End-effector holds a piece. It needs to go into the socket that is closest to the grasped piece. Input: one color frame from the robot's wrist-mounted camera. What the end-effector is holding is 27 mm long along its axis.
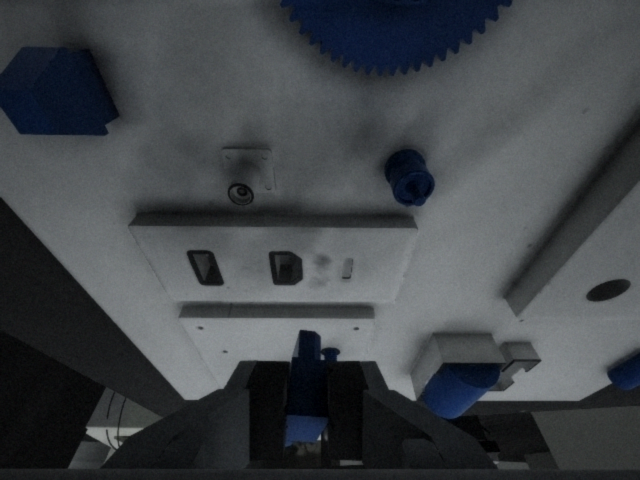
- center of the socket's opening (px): [286, 269]
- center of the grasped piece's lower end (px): [306, 344]
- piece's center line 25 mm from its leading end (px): [303, 422]
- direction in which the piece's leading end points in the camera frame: [0.00, -0.63, 0.78]
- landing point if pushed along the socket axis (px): [309, 272]
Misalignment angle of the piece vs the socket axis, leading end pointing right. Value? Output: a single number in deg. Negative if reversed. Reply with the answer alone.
0
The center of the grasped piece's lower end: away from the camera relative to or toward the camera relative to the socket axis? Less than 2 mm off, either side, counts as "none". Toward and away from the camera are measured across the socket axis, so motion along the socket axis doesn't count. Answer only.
none
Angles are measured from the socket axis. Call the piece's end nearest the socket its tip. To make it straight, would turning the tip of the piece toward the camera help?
Yes
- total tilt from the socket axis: 3°
